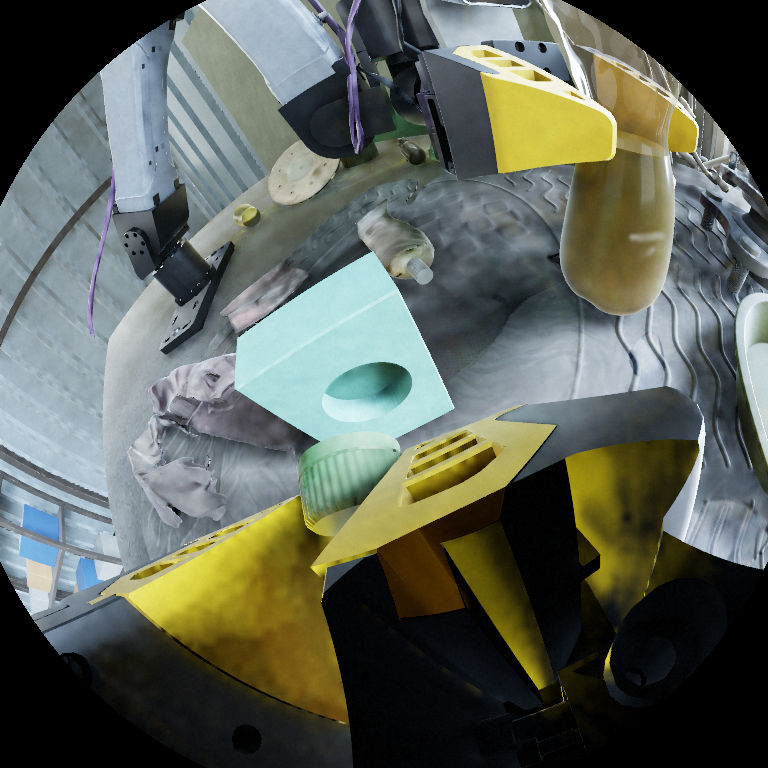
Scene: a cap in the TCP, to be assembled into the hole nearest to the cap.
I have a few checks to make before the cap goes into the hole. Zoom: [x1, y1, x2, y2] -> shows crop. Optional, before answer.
[180, 240, 490, 550]
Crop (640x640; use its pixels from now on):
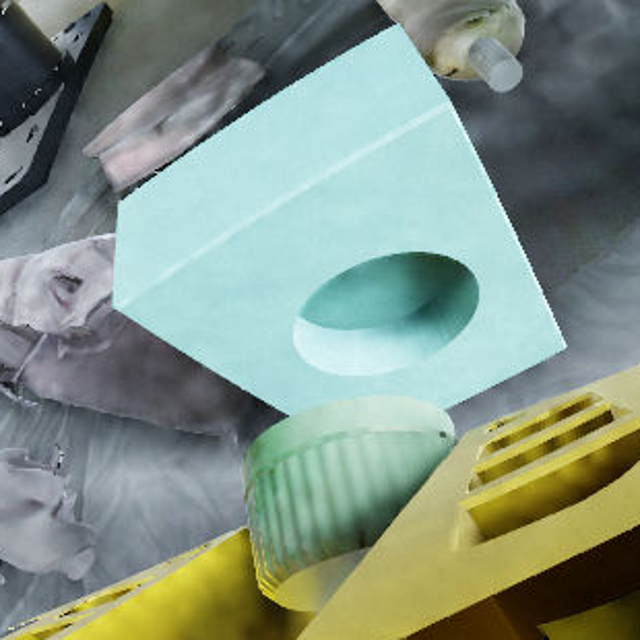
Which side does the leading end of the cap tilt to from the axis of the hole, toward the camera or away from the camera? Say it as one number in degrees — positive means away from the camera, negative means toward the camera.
3.8
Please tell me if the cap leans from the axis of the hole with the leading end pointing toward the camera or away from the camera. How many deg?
Away, 3.8°
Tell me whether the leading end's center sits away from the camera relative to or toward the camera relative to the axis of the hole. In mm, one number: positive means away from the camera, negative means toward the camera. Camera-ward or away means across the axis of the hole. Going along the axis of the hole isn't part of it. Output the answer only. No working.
-3.7
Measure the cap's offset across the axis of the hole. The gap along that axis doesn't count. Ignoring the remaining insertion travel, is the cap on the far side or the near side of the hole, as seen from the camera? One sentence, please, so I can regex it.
It is on the near side.
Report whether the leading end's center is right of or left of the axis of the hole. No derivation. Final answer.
Left
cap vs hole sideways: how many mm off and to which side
11.3 mm, left
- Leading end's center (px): (349, 458)
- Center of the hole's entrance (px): (388, 320)
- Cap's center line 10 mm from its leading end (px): (366, 527)
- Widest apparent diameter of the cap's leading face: 217 px
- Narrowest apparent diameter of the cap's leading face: 101 px
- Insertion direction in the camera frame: [-0.30, -0.75, 0.59]
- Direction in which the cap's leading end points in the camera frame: [-0.28, -0.71, 0.64]
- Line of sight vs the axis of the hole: 54.8°
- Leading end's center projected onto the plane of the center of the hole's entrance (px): (314, 328)
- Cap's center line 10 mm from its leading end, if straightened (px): (369, 528)
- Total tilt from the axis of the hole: 3.9°
